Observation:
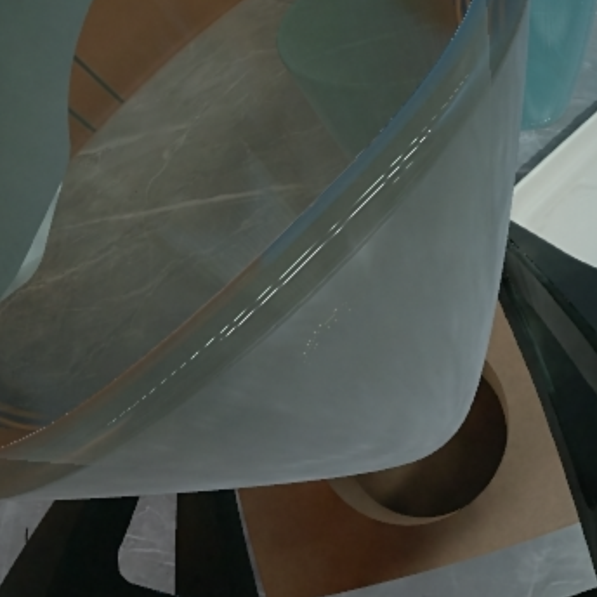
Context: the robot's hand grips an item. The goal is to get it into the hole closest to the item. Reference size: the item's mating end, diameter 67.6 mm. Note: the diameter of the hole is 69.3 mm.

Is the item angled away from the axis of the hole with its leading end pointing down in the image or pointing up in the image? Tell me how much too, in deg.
down, 1°
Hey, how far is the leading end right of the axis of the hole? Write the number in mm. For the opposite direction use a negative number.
-5.2
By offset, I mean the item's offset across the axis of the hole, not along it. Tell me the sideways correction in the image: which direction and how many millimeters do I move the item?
Right, 5.2 mm
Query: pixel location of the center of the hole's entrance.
(406, 422)
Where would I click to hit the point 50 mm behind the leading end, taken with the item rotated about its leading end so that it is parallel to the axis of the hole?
(341, 334)
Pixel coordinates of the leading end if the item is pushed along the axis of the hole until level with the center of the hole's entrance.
(391, 381)
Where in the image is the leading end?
(387, 377)
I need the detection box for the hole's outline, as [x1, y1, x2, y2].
[311, 326, 508, 524]
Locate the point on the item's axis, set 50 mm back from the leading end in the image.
(342, 329)
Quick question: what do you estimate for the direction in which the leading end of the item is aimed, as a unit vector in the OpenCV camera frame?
[0.27, 0.19, 0.94]
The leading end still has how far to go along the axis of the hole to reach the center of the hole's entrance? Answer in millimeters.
Unclear when looking along the axis: about 0 to 11 mm. A look from the side would help.
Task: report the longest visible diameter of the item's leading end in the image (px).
175 px
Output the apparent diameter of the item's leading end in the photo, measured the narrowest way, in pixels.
166 px
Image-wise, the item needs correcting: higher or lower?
Lower
